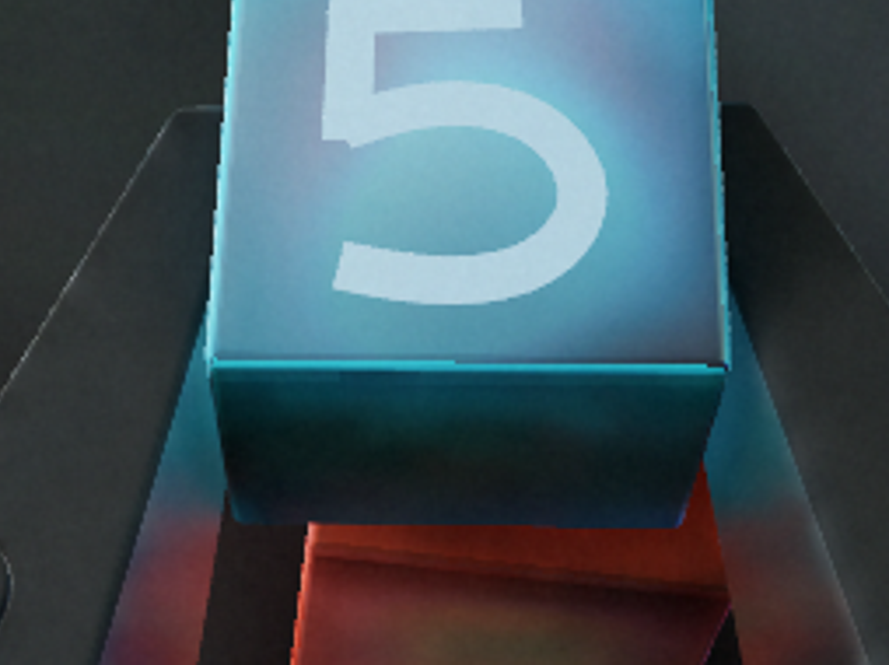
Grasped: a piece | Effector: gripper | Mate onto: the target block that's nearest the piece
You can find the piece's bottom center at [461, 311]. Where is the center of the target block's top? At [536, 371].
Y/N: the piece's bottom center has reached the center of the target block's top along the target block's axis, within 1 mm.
No
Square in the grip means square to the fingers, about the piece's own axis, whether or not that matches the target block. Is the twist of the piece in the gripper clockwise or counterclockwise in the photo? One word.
clockwise
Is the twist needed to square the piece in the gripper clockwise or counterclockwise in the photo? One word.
counterclockwise
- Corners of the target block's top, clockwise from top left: [353, 163], [744, 211], [740, 601], [302, 551]
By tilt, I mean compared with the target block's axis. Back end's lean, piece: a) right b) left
b
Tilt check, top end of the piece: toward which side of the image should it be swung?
Right
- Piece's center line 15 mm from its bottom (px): [466, 224]
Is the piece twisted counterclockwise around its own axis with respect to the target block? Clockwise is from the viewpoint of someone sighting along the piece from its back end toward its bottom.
Yes
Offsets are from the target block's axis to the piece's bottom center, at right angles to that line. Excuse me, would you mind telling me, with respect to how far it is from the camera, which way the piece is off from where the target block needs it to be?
Too near the camera
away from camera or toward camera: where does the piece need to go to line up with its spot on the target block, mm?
away from camera, 1.4 mm
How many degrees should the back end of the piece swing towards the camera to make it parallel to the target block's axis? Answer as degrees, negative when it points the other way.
-7
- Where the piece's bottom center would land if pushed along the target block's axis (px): [449, 366]
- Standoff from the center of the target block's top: 8.6 mm
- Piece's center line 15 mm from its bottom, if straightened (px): [484, 204]
